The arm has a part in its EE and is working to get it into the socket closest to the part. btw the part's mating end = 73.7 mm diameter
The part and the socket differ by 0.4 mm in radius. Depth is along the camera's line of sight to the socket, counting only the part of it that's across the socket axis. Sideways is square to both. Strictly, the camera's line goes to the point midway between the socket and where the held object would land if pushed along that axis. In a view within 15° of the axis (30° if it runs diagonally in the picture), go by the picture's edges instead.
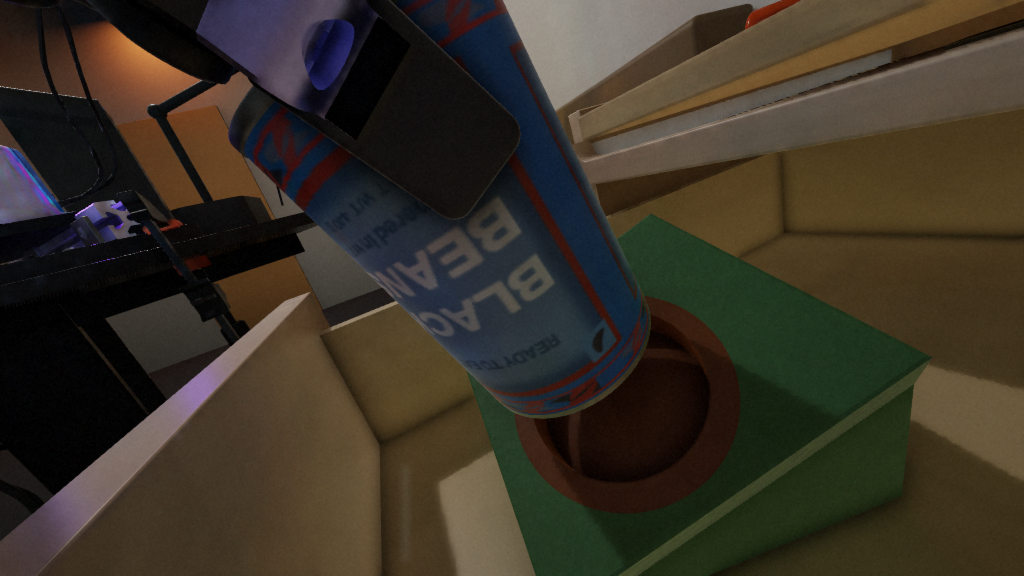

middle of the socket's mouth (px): [608, 382]

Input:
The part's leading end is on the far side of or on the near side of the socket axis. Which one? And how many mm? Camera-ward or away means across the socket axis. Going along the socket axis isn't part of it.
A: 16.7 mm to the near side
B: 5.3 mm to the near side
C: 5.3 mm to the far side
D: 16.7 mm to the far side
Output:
D

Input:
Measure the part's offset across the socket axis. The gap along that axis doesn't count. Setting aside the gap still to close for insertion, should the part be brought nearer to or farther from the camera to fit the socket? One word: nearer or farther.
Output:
nearer
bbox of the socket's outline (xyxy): [531, 310, 709, 482]
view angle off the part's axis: 49.2 degrees
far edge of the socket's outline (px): [565, 328]
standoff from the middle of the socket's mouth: 22.5 mm
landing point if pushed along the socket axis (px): [580, 361]
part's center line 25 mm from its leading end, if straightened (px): [535, 303]
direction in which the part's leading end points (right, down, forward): [0.53, 0.70, 0.48]

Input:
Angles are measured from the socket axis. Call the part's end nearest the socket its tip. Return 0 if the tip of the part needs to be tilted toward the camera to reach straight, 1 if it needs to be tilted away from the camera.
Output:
1

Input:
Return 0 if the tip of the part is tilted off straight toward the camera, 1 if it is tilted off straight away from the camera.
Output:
0
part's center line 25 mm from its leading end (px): [532, 296]
